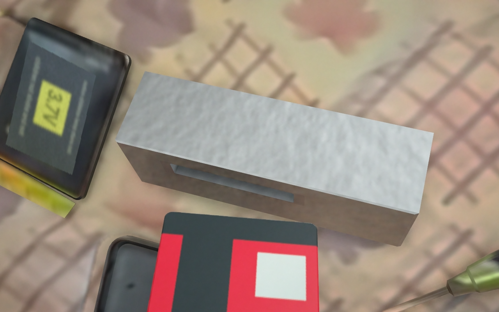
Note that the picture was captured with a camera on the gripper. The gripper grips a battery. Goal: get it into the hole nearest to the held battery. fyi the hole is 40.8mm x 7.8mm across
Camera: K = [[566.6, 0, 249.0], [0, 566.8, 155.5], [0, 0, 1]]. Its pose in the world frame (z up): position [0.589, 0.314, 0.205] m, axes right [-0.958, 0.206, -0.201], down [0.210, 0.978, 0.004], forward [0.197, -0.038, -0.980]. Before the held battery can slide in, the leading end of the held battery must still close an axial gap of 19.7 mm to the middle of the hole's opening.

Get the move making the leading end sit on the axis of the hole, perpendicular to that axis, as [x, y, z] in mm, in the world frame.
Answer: [15.5, 5.4, -23.0]
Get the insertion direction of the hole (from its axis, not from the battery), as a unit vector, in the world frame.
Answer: [-0.38, -0.81, -0.45]
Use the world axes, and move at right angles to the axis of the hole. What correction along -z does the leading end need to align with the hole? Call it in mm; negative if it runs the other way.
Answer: +23.0
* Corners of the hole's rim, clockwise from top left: (169, 163), (293, 193), (293, 202), (174, 173)
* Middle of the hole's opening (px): (231, 183)
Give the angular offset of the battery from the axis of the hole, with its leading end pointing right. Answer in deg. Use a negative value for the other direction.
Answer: -10
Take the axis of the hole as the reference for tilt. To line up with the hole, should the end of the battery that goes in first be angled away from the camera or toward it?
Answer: toward
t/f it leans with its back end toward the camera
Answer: true
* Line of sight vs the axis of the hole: 70°
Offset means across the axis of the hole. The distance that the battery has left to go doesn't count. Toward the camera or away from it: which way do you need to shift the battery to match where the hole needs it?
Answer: Away
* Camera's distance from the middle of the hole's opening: 18.1 cm
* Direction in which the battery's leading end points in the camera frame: [0.06, -0.76, 0.65]
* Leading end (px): (241, 222)
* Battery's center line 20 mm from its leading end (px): (235, 293)
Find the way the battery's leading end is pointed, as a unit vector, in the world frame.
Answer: [-0.09, -0.76, -0.65]
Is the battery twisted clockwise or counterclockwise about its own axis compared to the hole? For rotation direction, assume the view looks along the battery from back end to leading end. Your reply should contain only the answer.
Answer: Clockwise
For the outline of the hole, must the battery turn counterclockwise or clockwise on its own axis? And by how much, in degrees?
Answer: Counterclockwise, 5°
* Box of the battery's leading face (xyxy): [165, 210, 317, 235]
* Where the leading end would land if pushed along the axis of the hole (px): (261, 156)
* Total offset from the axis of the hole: 28.2 mm
